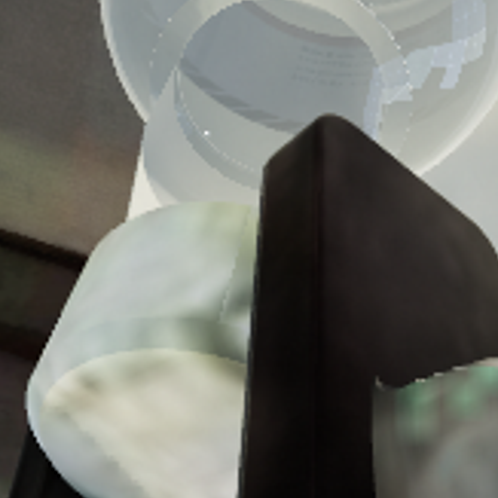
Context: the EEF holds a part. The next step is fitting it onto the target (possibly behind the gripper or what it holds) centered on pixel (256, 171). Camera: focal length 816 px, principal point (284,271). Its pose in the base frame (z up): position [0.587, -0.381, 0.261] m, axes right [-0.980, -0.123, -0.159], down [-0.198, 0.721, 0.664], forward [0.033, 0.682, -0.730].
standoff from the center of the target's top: 18.9 mm
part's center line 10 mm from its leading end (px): (209,418)

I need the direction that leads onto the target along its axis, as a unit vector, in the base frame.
[0.00, 0.00, -1.00]
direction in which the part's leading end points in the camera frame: [0.14, -0.66, 0.74]

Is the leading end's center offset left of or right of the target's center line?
right

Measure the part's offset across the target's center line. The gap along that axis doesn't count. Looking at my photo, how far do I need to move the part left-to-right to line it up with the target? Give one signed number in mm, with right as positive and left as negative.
-2.1 mm

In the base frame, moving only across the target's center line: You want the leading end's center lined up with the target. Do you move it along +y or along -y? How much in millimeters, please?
2.8 mm -y
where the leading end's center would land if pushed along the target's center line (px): (270,196)

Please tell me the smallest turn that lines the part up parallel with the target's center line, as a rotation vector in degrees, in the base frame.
[-1, 1, 0]
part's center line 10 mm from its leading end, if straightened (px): (207,418)
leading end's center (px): (233,326)
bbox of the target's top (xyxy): [141, 64, 374, 261]
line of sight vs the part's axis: 47°

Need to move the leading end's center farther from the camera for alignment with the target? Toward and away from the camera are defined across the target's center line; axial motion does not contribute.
no

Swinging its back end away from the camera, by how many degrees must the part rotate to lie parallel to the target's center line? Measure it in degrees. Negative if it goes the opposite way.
1
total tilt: 1°
